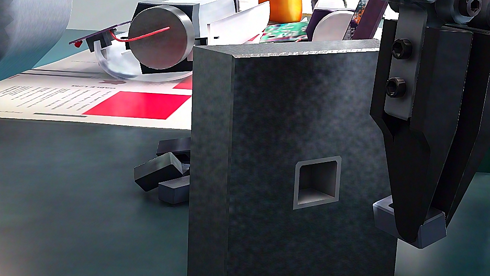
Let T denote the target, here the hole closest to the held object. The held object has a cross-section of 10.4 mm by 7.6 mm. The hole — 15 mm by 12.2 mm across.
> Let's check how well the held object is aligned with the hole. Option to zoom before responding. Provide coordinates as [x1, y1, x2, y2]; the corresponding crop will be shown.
[240, 66, 450, 276]
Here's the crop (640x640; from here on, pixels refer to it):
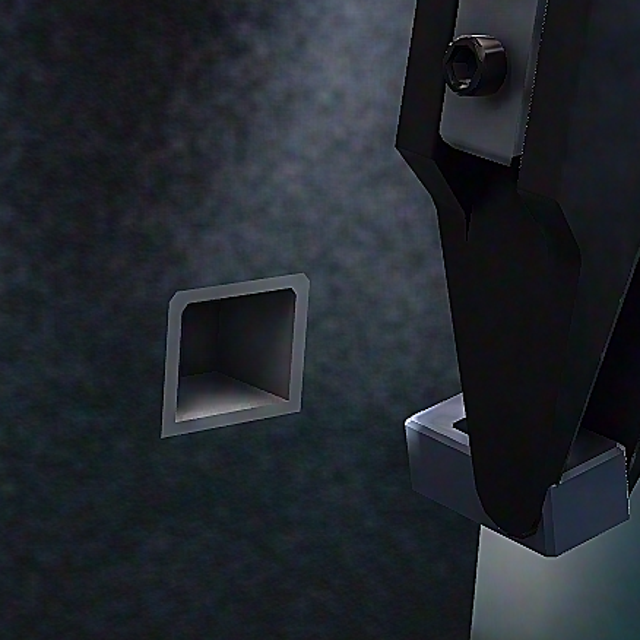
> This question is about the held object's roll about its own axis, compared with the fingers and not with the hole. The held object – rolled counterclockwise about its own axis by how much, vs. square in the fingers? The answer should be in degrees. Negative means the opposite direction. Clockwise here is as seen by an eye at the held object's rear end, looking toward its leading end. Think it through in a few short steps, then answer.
Across its leading end, its midline runs from (441, 399) to (448, 468)
Square in the fingers, that would run from (450, 396) to (439, 470)
So it's rolled about 17° counterclockwise
So: 17
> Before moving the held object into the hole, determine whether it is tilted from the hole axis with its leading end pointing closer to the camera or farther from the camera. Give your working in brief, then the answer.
Leading end at (445, 433)
10 mm back along its center line: (516, 467)
If it were straight, that would be at (521, 463)
The difference has a component of 2.9 px closer to the camera
At about 6.89 px/mm, that's 2.9 / 6.89 = 0.4 mm
Its rear end leans asin(0.4 / 10) = 2° that way, so its leading end points farther from the camera
So: farther
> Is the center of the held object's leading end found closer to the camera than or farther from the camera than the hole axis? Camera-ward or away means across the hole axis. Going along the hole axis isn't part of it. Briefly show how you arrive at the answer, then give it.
Leading end at (445, 433), hole at (236, 353)
Gap along the axis ≈ 19.7 mm
Pushed straight in, it lands at (309, 379)
Its miss has a component of 77.1 px farther from the camera
Scale that way ≈ 6.98 px/mm
Offset = 77.1 / 6.98 = 11.0 mm
So: farther
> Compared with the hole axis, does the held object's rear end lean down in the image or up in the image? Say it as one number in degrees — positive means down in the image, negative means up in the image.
3
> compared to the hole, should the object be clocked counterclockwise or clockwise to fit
clockwise
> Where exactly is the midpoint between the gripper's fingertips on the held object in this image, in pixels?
(540, 544)
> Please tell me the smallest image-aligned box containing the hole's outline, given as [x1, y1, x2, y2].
[175, 286, 296, 422]
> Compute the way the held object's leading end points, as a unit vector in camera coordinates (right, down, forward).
[-0.52, -0.24, 0.82]
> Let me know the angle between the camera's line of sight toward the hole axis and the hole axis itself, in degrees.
44
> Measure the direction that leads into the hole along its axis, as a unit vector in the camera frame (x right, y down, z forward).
[-0.57, -0.21, 0.79]
